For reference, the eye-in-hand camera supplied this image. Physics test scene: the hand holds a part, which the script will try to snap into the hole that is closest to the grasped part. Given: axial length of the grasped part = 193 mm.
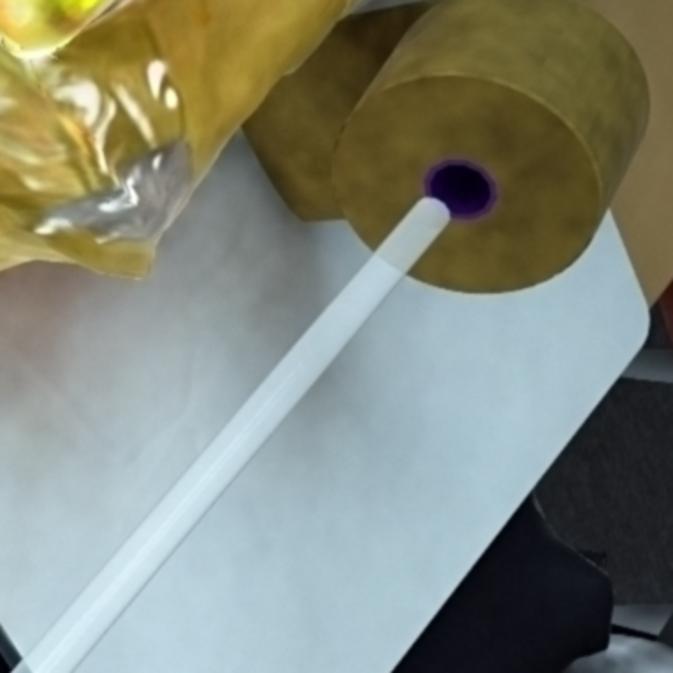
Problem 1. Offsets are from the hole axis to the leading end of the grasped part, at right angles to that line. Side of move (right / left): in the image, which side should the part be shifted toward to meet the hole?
Right

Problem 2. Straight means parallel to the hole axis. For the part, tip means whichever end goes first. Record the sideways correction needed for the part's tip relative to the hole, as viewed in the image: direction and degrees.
Left, 6.3°

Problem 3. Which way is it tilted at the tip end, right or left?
right

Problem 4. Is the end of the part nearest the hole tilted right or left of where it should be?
right

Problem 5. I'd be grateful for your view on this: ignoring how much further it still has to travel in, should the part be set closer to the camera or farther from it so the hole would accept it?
closer

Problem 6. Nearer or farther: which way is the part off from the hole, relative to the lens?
Farther
